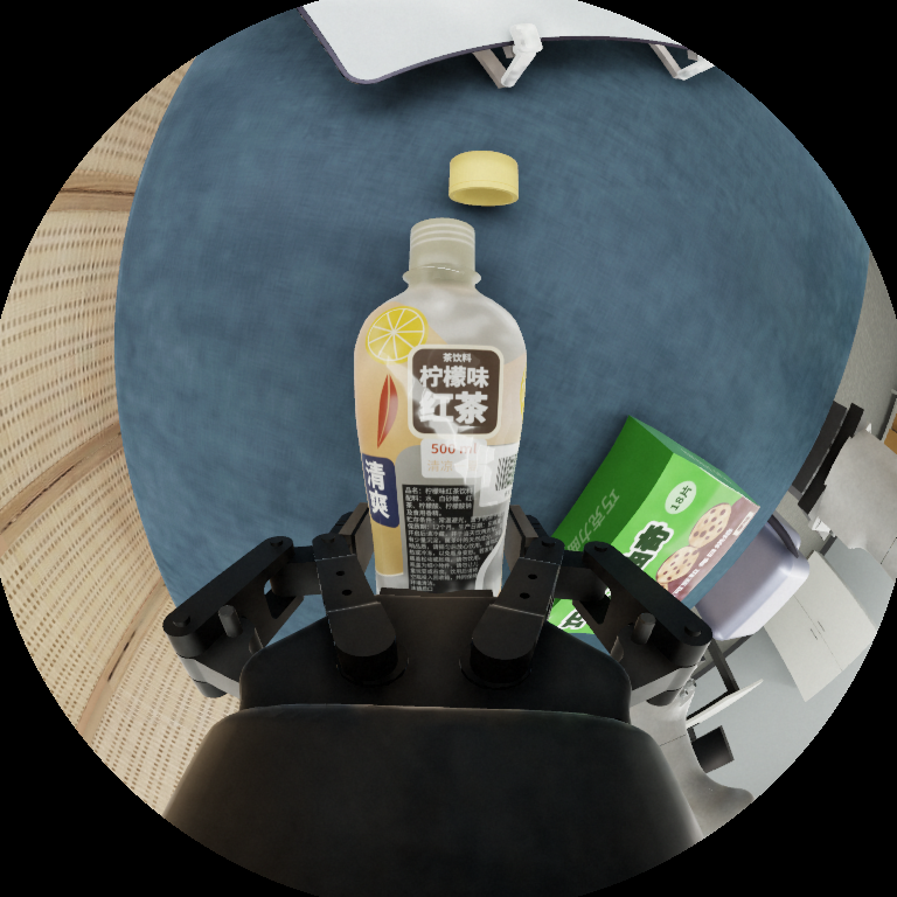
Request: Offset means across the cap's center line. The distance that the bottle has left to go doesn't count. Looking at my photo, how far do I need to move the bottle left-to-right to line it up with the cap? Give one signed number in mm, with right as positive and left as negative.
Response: +17.1 mm
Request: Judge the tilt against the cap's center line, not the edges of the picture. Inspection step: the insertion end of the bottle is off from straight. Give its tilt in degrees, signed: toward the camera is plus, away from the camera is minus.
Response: -16°
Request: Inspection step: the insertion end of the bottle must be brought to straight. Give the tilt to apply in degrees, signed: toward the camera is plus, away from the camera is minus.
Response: 16°
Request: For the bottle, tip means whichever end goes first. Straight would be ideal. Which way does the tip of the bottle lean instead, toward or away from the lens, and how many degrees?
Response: Away from the lens, 16°
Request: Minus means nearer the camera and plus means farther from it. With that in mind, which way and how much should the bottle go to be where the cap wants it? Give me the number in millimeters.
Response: +13.7 mm
